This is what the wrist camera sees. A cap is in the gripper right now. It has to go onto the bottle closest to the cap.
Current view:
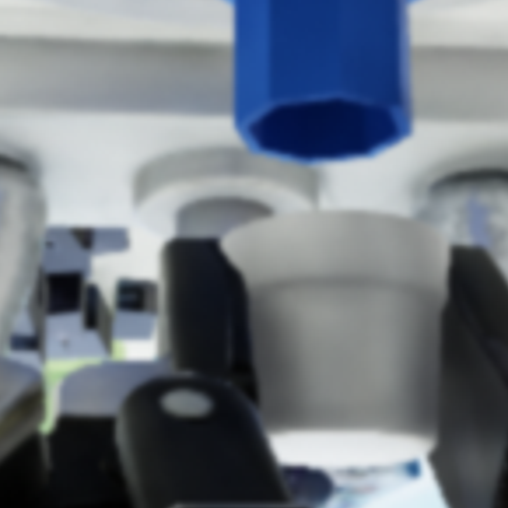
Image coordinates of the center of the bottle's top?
(322, 131)
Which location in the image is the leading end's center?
(330, 248)
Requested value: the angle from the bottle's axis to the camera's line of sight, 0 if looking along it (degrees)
66°
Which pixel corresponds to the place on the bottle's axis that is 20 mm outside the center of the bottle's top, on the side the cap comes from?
(326, 298)
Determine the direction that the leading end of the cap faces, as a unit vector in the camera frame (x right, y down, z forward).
[0.05, -0.95, 0.31]
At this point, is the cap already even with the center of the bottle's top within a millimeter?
No
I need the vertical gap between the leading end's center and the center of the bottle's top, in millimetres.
13.6 mm
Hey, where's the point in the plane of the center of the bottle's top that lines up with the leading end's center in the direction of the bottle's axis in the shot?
(328, 136)
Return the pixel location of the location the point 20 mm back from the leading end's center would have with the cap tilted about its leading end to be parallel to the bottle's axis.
(334, 422)
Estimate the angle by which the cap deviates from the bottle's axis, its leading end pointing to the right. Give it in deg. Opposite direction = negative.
0
